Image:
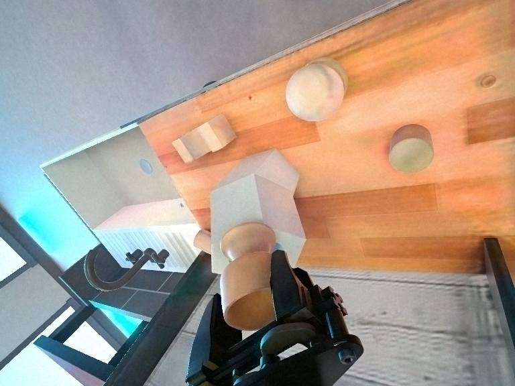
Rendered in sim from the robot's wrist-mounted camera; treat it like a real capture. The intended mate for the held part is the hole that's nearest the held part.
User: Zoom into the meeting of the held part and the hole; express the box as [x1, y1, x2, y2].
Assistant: [140, 120, 330, 310]
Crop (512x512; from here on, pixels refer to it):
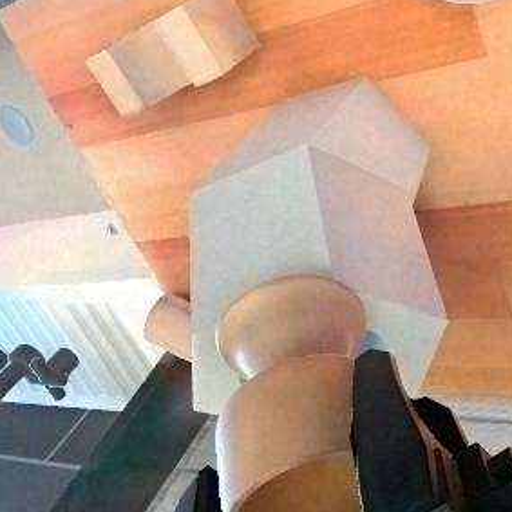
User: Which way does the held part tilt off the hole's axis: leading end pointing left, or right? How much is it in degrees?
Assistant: 3° left
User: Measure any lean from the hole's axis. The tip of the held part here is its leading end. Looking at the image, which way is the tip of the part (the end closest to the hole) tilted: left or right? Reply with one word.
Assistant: left
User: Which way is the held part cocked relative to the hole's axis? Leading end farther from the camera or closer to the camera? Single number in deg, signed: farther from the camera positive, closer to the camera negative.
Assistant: 9
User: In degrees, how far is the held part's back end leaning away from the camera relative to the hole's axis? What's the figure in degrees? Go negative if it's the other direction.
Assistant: -9
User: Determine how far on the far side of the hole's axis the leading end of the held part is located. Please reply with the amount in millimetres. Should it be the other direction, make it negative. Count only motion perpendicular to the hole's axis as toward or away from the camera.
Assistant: -30
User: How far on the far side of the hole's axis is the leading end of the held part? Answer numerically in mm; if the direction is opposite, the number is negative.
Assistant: -30
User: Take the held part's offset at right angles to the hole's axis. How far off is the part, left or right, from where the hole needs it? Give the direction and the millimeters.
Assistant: 5 mm left
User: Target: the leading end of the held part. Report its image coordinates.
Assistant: (291,329)
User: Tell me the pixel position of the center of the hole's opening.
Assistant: (316,368)
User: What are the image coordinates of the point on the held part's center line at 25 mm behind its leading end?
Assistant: (307,401)
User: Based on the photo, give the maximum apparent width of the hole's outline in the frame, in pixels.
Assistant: 155
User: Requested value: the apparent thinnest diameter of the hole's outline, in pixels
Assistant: 79
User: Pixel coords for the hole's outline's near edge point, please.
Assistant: (310,326)
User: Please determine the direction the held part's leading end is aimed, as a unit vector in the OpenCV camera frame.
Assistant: [-0.18, -0.58, 0.79]
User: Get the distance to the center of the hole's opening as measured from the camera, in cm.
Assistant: 23.1 cm
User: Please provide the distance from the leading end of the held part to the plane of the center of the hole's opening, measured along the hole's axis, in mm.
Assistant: 4
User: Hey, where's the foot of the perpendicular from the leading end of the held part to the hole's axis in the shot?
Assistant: (317,379)
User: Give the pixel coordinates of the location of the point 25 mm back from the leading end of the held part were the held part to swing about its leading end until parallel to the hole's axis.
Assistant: (302,410)
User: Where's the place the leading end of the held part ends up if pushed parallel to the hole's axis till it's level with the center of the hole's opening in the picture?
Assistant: (290,318)
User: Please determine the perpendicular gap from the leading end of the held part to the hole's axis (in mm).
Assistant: 31
